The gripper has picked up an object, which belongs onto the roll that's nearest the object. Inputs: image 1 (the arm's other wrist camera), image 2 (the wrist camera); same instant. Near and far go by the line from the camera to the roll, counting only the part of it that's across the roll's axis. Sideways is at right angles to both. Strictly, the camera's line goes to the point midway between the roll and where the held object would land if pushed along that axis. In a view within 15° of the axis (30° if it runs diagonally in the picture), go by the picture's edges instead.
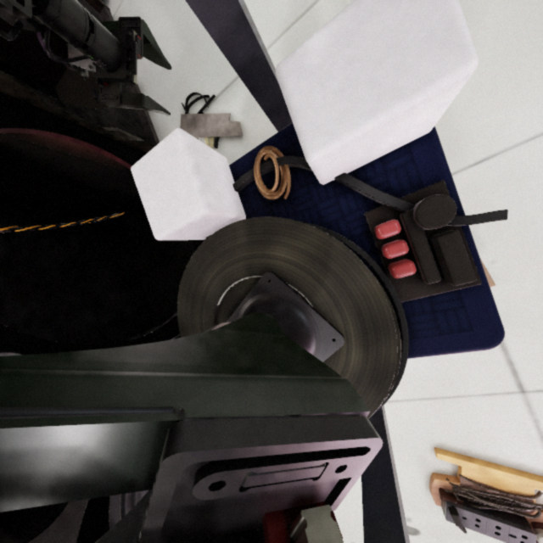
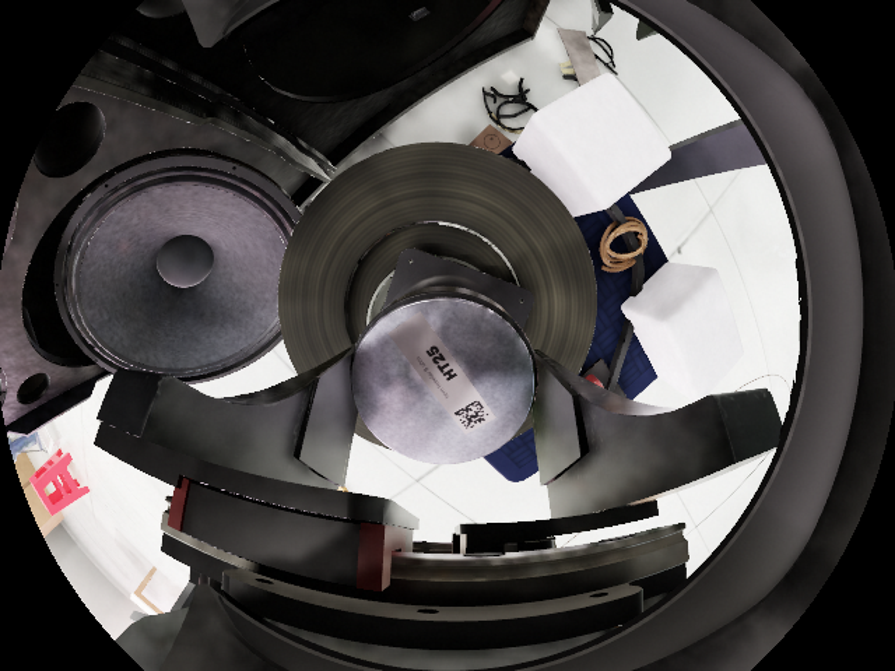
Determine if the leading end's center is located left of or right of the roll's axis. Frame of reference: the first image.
Right

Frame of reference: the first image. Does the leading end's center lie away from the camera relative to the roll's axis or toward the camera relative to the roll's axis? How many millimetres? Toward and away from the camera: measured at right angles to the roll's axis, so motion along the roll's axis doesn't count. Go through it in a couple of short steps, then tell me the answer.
Leading end at (276, 333), roll at (263, 335)
Gap along the axis ≈ 1.3 mm
Pushed straight on, it lands at (277, 333)
Its miss has a component of 11.4 px toward the camera
Scale that way ≈ 0.85 px/mm
Offset = 11.4 / 0.85 = 13.4 mm
So: Toward, 13.4 mm
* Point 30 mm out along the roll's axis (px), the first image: (248, 350)
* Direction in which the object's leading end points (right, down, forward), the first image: [0.36, -0.17, 0.92]
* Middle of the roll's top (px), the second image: (432, 314)
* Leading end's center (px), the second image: (447, 333)
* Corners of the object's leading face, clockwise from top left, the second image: (403, 245), (536, 292), (485, 409), (366, 370)
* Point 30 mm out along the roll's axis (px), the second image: (429, 324)
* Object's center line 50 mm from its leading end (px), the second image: (445, 359)
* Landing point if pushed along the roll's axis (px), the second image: (447, 332)

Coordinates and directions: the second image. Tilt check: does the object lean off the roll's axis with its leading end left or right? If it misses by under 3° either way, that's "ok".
ok
